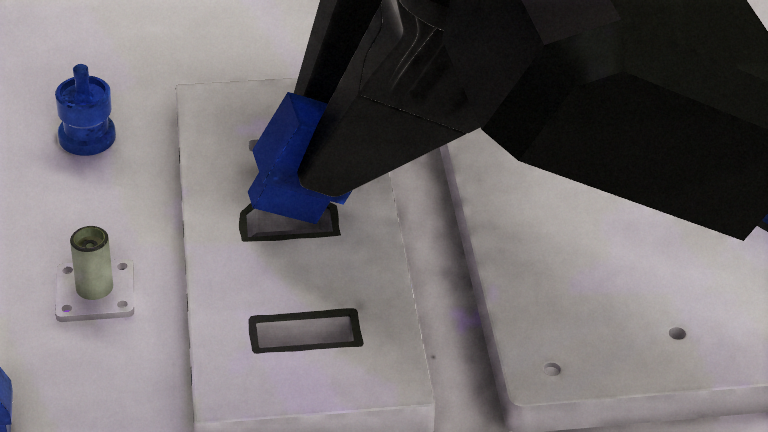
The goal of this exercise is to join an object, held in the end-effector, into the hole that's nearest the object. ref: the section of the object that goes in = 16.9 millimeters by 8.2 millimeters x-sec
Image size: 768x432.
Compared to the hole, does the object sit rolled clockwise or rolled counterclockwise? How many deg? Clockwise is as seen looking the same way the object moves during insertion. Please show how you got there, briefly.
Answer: Across its leading end, its midline runs from (248, 197) to (312, 213)
Matched to the hole, that would run from (248, 193) to (313, 216)
So it's rolled about 8° counterclockwise
=> Counterclockwise, 8°

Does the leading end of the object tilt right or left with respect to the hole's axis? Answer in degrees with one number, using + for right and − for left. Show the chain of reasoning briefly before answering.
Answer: Leading end at (281, 205)
10 mm back along its center line: (300, 173)
If it were straight, that would be at (280, 172)
The difference has a component of 20.6 px right
At about 4.4 px/mm, that's 20.6 / 4.4 = 4.7 mm
Its tail end leans asin(4.7 / 10) = 28° that way, so its leading end points left
=> -28

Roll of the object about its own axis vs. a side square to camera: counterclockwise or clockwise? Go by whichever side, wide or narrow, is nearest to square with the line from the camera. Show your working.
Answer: Across its leading end, its midline runs from (248, 197) to (312, 213)
Square to the camera, that would run from (249, 186) to (312, 224)
So it's rolled about 31° counterclockwise
=> Counterclockwise

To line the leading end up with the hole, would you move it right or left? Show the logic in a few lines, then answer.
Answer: Leading end at (281, 205), hole at (288, 218)
Gap along the axis ≈ 4.1 mm
Pushed straight in, it lands at (281, 218)
Its miss has a component of 7.4 px left
Scale that way ≈ 4.31 px/mm
Offset = 7.4 / 4.31 = 1.7 mm
=> Right

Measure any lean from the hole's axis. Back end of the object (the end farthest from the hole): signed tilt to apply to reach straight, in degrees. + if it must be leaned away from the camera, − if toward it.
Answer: -6°

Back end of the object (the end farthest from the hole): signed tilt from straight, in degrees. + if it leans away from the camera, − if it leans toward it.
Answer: 6°

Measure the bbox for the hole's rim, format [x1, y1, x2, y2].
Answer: [246, 201, 332, 236]

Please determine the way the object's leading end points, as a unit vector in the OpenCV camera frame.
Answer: [-0.48, 0.73, 0.49]

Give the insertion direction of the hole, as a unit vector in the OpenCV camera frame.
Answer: [-0.02, 0.75, 0.66]

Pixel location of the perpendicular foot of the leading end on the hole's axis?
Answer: (288, 205)
